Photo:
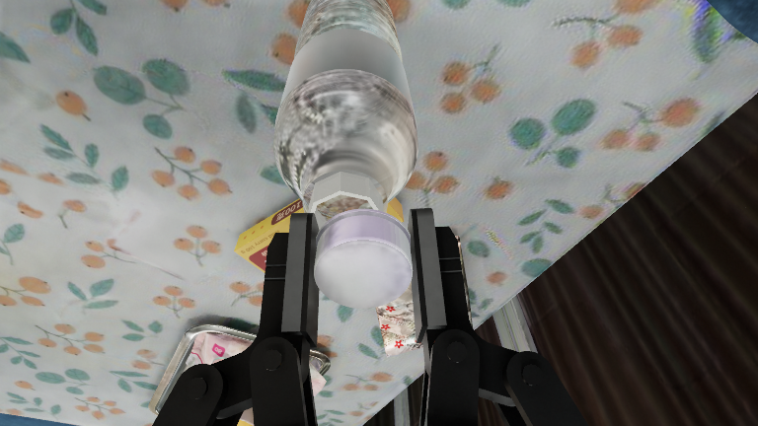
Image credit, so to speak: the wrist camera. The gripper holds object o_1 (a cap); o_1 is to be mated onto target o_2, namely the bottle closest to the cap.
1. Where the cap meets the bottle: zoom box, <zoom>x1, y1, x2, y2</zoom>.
<zoom>310, 150, 480, 320</zoom>
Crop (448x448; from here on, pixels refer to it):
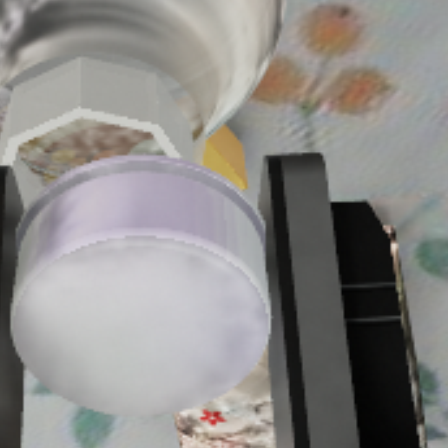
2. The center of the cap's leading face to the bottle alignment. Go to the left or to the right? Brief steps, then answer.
Leading end at (141, 254), bottle at (93, 188)
Gap along the axis ≈ 8.6 mm
Pushed straight on, it lands at (140, 207)
Its miss has a component of 47.1 px to the right
Scale that way ≈ 7.84 px/mm
Offset = 47.1 / 7.84 = 6.0 mm
Answer: Left
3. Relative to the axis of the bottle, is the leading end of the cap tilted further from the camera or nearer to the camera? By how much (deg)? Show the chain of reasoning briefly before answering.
If it were straight, the cap would be seen about 45° from end-on
It's seen about 42° from end-on
Its back end leans 45 - 42 = 3° nearer to the camera, so its leading end points further from the camera
Answer: 3° further
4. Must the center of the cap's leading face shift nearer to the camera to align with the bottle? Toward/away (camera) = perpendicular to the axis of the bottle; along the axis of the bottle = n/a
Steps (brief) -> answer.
Leading end at (141, 254), bottle at (93, 188)
Gap along the axis ≈ 8.6 mm
Pushed straight on, it lands at (140, 207)
Its miss has a component of 19.7 px further from the camera
Scale that way ≈ 5.77 px/mm
Offset = 19.7 / 5.77 = 3.4 mm
Answer: Yes
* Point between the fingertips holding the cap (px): (141, 238)
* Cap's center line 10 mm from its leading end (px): (142, 311)
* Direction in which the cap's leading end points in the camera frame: [-0.03, -0.60, 0.80]
